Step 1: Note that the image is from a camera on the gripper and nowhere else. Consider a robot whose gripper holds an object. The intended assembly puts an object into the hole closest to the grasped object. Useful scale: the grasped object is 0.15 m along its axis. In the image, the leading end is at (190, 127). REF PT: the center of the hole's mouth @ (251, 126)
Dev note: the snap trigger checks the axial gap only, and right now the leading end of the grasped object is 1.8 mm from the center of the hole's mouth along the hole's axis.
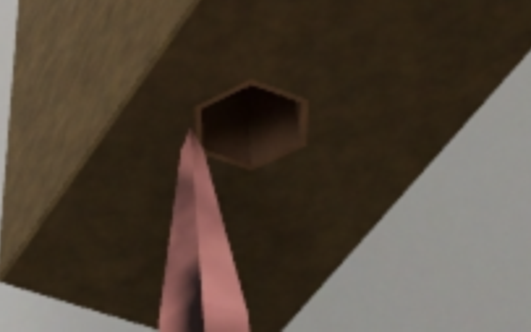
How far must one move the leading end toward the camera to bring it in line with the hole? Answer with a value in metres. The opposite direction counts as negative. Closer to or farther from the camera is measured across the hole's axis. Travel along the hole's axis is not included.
-0.0023

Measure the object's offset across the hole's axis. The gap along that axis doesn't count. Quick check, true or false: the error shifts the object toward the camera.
True

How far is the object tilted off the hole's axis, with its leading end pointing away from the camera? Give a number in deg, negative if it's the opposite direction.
1.4

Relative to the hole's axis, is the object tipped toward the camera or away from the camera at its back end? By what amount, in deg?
toward, 1.4°

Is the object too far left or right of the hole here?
left

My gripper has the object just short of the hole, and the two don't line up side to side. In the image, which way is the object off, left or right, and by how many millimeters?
Left, 4.9 mm

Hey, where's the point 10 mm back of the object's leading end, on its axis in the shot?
(197, 224)

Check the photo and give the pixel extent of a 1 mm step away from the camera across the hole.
8.4

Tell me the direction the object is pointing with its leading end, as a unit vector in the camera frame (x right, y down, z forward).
[-0.04, -0.58, 0.82]

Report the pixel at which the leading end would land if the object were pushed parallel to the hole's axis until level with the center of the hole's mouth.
(189, 110)

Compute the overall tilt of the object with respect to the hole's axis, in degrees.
1.9°
